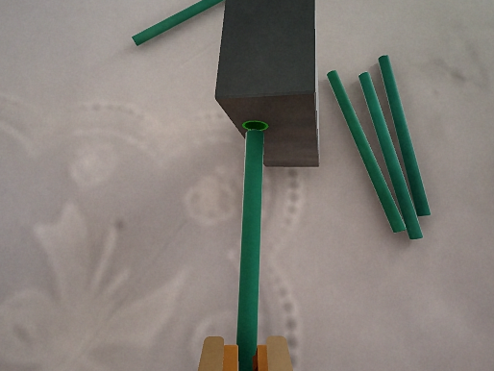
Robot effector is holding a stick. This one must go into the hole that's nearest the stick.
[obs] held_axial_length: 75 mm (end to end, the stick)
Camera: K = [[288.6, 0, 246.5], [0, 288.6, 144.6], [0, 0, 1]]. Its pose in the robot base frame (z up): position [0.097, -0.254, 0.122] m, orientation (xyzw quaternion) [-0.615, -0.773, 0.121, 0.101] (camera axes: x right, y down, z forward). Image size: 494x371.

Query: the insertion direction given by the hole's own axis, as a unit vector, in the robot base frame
[-0.99, -0.16, 0.00]

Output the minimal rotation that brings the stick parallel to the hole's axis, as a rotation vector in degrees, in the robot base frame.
[1, -5, -1]

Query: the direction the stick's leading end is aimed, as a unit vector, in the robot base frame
[-0.98, -0.18, 0.08]

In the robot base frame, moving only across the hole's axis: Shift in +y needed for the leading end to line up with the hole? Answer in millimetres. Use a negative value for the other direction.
0.0

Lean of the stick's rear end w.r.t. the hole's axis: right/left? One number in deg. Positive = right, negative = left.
1

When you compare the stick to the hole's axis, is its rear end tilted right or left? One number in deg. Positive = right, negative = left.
1

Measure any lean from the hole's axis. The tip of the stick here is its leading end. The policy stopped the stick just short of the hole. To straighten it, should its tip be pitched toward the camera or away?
Its tip should be pitched away from the camera.

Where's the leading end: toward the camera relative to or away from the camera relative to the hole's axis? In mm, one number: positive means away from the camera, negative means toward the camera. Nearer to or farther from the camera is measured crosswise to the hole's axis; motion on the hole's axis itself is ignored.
-0.4
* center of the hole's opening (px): (255, 125)
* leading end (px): (255, 131)
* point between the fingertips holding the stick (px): (245, 360)
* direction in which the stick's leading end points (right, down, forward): [0.04, -0.97, 0.23]
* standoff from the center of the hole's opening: 1.9 mm
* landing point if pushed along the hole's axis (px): (255, 125)
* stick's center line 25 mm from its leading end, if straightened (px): (249, 224)
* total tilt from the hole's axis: 5 degrees
